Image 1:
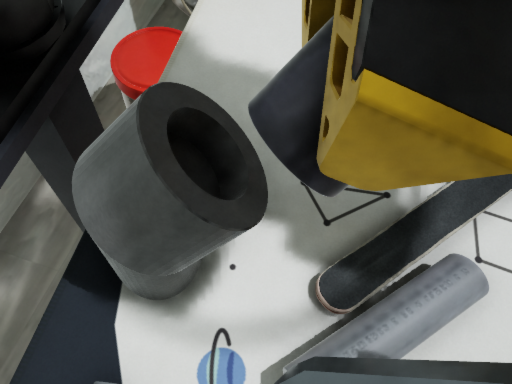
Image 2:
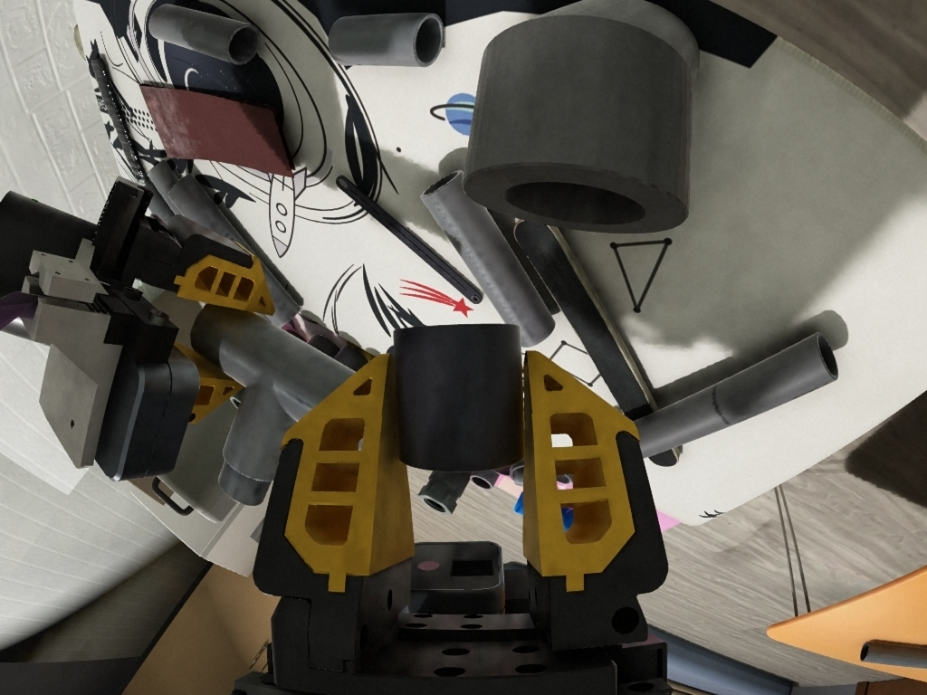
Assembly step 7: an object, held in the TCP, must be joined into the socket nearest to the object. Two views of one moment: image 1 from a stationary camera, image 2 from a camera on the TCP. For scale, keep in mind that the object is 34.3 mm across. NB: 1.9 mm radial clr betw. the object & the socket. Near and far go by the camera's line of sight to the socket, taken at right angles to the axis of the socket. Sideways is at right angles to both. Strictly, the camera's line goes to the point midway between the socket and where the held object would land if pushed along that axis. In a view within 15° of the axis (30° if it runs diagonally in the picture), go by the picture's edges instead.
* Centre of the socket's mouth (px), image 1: (210, 152)
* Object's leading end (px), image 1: (293, 148)
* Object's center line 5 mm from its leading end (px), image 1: (307, 135)
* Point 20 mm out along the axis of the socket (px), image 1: (250, 121)
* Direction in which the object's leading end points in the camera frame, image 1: [-0.69, 0.62, 0.39]
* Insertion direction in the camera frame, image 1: [-0.72, 0.47, 0.51]
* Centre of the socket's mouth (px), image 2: (574, 205)
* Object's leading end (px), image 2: (456, 327)
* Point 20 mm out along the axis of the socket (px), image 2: (565, 278)
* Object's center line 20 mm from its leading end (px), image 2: (459, 402)
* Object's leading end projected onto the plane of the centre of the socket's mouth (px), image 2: (476, 194)
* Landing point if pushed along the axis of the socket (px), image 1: (203, 209)
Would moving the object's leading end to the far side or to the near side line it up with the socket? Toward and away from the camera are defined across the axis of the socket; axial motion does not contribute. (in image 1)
Far side
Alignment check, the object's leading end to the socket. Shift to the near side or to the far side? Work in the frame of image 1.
Far side
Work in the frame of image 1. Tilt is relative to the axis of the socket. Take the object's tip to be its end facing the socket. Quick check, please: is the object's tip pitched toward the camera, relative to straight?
Yes
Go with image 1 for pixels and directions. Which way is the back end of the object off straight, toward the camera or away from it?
Away from the camera, by 9°.
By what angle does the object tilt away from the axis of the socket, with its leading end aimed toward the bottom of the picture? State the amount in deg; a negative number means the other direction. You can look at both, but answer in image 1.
7
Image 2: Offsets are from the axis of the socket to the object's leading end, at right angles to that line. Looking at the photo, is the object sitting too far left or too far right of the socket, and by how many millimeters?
Too far left, 26.6 mm
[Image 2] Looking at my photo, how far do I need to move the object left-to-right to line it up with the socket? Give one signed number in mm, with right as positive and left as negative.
+26.6 mm
